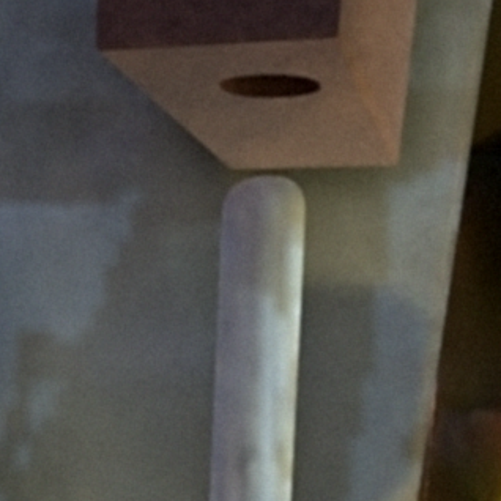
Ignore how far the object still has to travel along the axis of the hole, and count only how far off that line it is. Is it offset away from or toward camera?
Away
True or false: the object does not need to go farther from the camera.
True
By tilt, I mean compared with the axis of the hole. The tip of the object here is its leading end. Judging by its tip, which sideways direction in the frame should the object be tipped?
Right
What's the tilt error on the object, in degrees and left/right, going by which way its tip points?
3° left
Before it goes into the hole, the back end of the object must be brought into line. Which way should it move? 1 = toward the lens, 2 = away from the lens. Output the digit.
2
